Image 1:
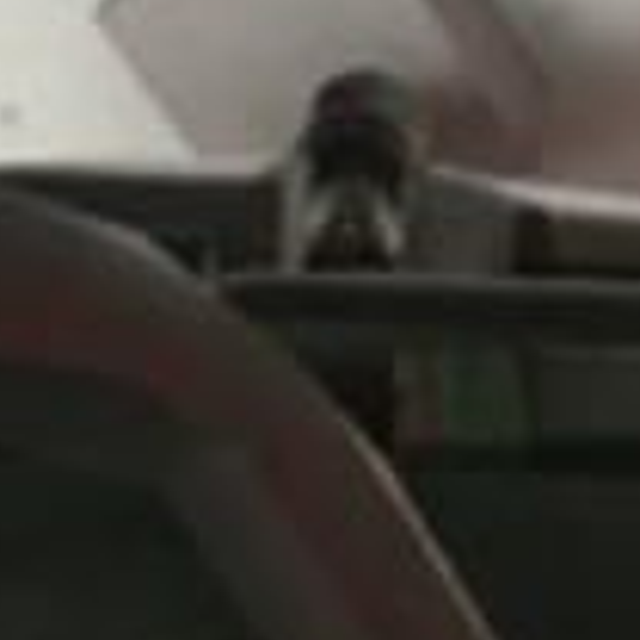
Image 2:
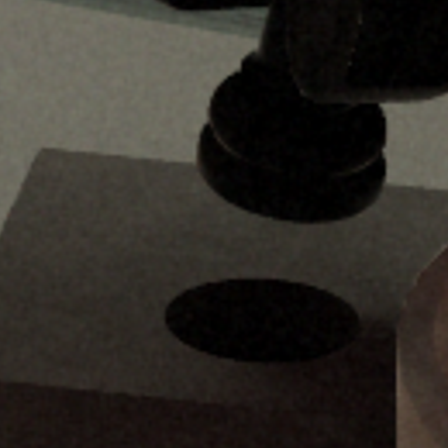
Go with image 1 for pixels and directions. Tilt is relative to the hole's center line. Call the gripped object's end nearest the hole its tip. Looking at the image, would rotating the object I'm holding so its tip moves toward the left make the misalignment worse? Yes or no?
Yes
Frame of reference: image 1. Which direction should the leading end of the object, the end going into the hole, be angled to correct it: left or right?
right
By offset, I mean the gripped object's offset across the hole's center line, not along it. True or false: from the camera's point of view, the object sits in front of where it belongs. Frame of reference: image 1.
True
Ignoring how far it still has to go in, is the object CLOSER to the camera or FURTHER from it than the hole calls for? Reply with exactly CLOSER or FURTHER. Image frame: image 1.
CLOSER
